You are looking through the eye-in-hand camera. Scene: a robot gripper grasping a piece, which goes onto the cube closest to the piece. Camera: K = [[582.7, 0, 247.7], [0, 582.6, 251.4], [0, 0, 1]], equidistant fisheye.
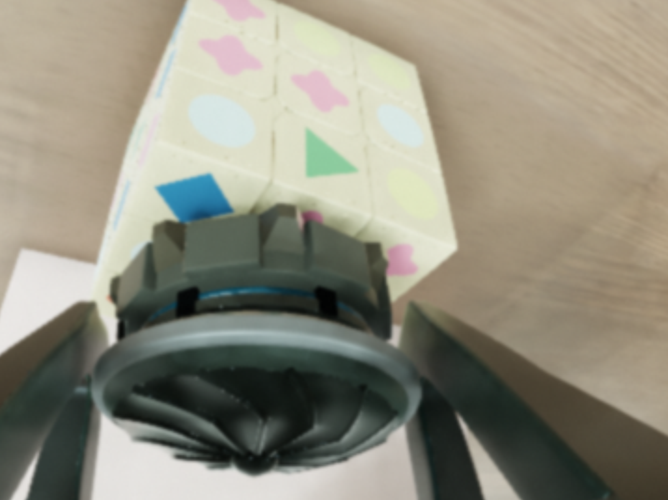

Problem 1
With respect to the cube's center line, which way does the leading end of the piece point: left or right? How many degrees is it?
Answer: left, 4°
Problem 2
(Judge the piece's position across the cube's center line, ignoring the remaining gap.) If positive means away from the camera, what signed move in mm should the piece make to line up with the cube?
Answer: +6.6 mm
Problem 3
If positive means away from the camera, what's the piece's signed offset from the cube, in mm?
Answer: -6.6 mm
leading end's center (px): (253, 293)
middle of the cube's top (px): (253, 286)
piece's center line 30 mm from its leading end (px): (256, 457)
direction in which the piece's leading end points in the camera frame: [-0.01, -0.81, 0.59]
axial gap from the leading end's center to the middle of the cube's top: 5.8 mm
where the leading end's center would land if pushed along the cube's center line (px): (255, 266)
